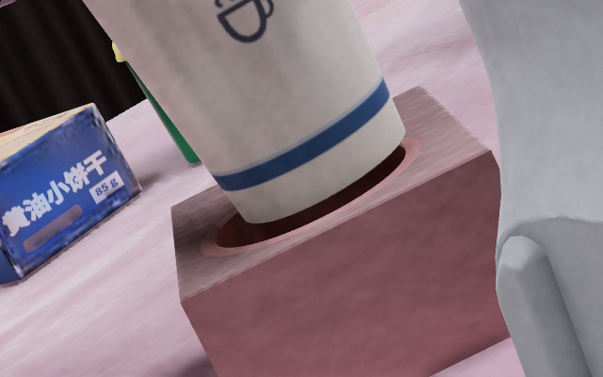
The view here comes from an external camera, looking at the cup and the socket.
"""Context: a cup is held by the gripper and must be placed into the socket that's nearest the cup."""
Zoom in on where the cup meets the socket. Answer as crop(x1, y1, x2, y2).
crop(150, 7, 520, 377)
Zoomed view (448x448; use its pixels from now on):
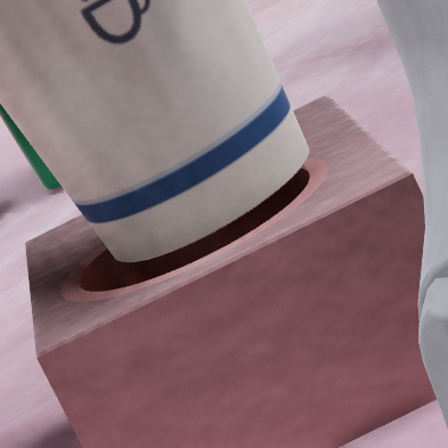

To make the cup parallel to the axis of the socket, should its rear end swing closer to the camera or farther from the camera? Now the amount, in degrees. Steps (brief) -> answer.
Lower end at (211, 202)
50 mm back along its center line: (104, 15)
If it were straight, that would be at (116, 8)
The difference has a component of 0.5 px closer to the camera
At about 0.54 px/mm, that's 0.5 / 0.54 = 0.9 mm
Its rear end leans asin(0.9 / 50) = 1° that way, so its lower end points farther from the camera
Answer: Farther, 1 deg

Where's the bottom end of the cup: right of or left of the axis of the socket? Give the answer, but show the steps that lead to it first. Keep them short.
Lower end at (211, 202), socket at (193, 228)
Gap along the axis ≈ 2.4 mm
Pushed straight in, it lands at (215, 211)
Its miss has a component of 27.3 px right
Scale that way ≈ 4.34 px/mm
Offset = 27.3 / 4.34 = 6.3 mm
Answer: Right

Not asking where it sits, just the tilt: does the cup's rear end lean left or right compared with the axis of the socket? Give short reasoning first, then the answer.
Lower end at (211, 202)
50 mm back along its center line: (104, 15)
If it were straight, that would be at (116, 8)
The difference has a component of 14.0 px left
At about 4.42 px/mm, that's 14.0 / 4.42 = 3.2 mm
Its rear end leans asin(3.2 / 50) = 4° that way, so its lower end points right
Answer: Left

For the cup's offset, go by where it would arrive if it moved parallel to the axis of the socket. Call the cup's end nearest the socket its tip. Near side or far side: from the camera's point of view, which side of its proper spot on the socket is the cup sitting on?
Far side

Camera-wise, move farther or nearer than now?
Nearer

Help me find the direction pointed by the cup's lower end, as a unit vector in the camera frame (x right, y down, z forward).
[0.48, 0.84, 0.24]
